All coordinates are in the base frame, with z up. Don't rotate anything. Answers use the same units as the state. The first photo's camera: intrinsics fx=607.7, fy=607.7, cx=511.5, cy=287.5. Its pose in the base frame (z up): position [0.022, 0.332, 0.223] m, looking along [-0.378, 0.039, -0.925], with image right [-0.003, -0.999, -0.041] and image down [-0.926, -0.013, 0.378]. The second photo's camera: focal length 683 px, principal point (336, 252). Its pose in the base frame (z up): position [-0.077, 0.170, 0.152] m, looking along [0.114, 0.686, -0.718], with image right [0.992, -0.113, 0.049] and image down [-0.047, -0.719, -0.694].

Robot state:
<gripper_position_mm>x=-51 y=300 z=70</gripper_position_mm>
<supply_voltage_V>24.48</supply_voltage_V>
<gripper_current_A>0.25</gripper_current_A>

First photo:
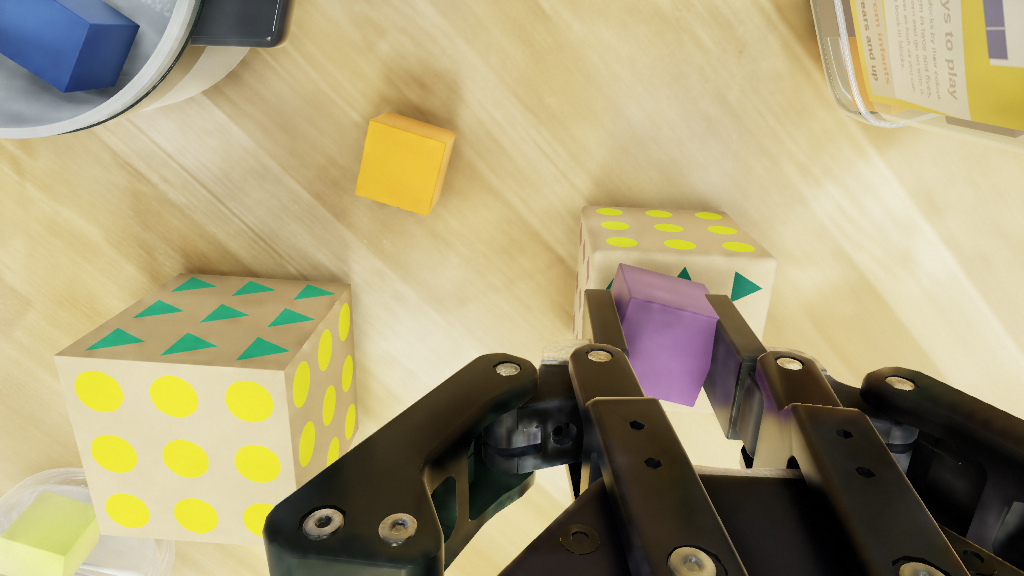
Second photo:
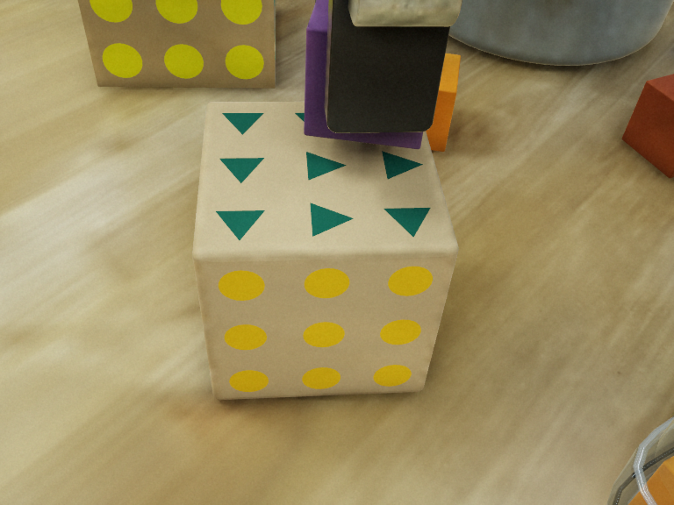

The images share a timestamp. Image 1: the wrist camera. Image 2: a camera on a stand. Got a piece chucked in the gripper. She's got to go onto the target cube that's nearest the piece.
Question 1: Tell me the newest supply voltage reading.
24.48 V
